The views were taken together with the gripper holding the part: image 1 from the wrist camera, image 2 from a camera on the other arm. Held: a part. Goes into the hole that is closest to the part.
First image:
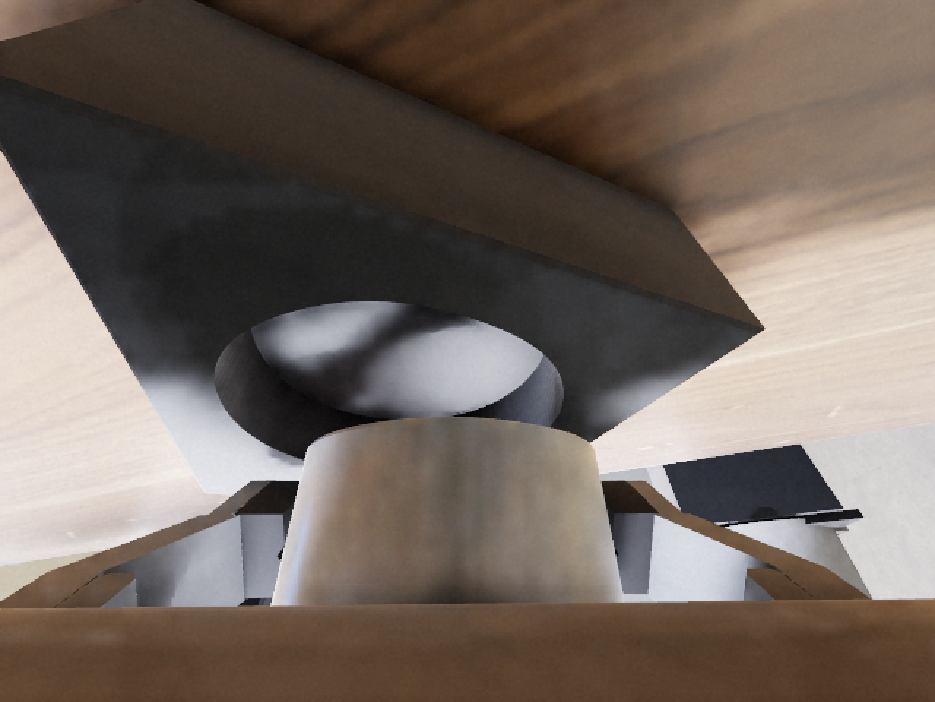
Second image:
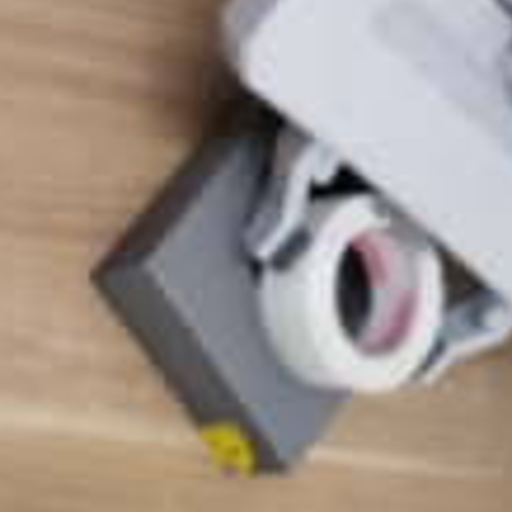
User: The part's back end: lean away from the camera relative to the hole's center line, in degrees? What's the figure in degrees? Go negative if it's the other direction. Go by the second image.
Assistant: -5
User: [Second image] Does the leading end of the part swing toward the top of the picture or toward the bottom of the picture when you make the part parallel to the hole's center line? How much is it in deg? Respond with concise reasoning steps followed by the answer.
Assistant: Leading end at [329, 294]
20 mm back along its center line: [363, 293]
If it were straight, that would be at [366, 288]
The difference has a component of 5.2 px toward the bottom of the picture
At about 2.94 px/mm, that's 5.2 / 2.94 = 1.8 mm
Its back end leans asin(1.8 / 20) = 5° that way, so its leading end points toward the top of the picture
Answer: Down, 5°
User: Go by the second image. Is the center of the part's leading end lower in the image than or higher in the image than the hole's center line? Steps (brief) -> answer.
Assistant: Leading end at [329, 294], hole at [313, 241]
Gap along the axis ≈ 4.3 mm
Pushed straight in, it lands at [321, 295]
Its miss has a component of 54.4 px toward the bottom of the picture
Scale that way ≈ 2.81 px/mm
Offset = 54.4 / 2.81 = 19.4 mm
Answer: Lower
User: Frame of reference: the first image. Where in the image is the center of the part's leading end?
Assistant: [452, 464]
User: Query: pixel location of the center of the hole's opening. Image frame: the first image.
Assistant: [400, 419]
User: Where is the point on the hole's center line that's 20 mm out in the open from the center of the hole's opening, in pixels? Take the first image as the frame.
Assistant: [392, 518]
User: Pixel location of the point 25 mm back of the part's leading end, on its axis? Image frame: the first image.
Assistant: [451, 586]
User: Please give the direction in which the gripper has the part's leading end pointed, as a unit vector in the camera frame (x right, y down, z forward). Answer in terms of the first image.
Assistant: [-0.02, -0.85, 0.52]
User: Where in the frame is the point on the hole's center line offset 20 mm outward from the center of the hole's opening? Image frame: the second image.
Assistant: [349, 233]
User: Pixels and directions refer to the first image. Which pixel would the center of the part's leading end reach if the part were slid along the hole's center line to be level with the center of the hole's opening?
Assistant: [452, 447]
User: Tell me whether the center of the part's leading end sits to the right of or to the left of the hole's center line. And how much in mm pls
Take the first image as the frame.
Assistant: Right, 12.2 mm
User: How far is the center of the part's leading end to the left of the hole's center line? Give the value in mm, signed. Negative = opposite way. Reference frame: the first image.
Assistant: -12.2
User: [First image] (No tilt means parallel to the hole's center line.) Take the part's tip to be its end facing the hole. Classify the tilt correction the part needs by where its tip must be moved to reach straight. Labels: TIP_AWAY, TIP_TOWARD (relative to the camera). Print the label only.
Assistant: TIP_AWAY
